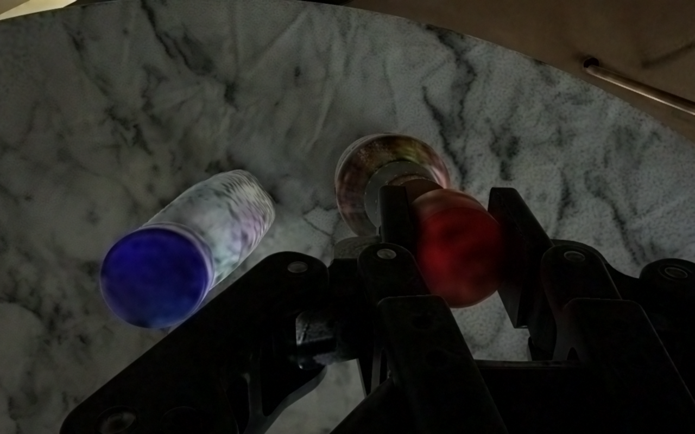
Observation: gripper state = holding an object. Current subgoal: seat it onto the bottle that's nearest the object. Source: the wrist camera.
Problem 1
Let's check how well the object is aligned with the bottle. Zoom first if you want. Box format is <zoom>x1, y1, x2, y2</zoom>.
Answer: <zoom>340, 150, 510, 320</zoom>
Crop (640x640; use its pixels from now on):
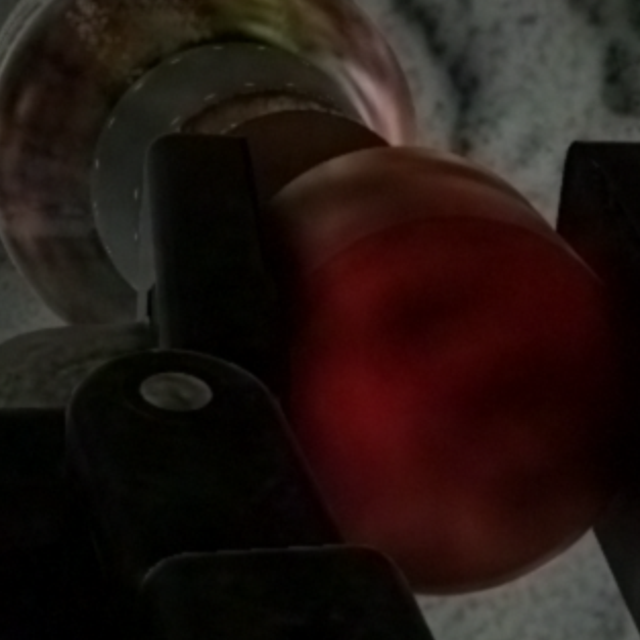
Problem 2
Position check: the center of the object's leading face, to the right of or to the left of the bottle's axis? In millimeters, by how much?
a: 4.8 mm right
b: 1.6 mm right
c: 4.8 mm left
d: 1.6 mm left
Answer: a
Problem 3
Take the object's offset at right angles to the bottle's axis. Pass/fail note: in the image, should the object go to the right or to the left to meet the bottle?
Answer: To the left
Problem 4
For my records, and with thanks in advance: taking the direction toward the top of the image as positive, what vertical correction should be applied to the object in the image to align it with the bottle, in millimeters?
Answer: +3.7 mm
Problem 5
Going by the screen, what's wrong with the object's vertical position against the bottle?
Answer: It's low
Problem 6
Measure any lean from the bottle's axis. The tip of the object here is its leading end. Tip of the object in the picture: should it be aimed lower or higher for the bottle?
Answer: lower
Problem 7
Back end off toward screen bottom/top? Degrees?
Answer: Toward screen bottom, 6°
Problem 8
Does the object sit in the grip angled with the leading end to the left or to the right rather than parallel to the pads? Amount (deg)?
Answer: 1° left
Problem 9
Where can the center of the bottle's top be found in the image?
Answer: (298, 244)
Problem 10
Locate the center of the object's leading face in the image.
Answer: (392, 319)
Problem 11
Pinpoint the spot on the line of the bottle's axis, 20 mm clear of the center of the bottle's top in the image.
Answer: (338, 279)
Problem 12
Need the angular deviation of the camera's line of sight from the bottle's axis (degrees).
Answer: 11
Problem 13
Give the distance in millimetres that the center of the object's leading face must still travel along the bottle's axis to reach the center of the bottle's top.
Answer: Unclear from nearly end-on: probably 11 to 30 mm. A look from the side would settle it.
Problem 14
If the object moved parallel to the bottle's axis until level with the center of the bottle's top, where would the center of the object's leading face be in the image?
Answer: (359, 290)
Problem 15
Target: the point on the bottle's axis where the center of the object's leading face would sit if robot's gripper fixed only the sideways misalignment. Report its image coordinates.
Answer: (326, 269)
